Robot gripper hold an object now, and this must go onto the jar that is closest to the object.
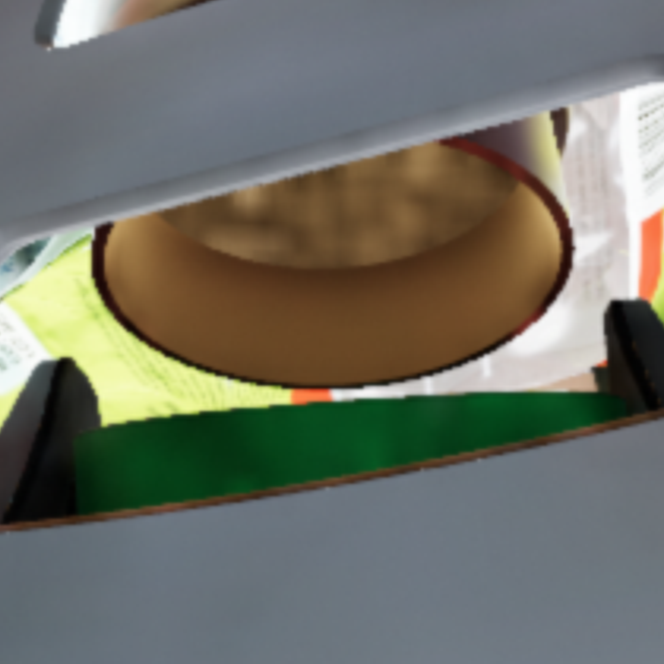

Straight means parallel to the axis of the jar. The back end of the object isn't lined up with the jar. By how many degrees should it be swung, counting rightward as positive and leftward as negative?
-2°

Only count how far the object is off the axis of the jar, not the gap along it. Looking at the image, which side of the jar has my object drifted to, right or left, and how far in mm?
Right, 1.2 mm

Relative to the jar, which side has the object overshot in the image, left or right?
Right

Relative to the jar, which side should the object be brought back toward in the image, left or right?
Left

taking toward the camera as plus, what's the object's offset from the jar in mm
-8.9 mm

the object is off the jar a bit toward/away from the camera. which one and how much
away, 8.9 mm

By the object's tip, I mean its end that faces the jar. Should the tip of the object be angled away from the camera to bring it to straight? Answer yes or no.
yes

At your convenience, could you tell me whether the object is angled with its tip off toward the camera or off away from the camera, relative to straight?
Toward
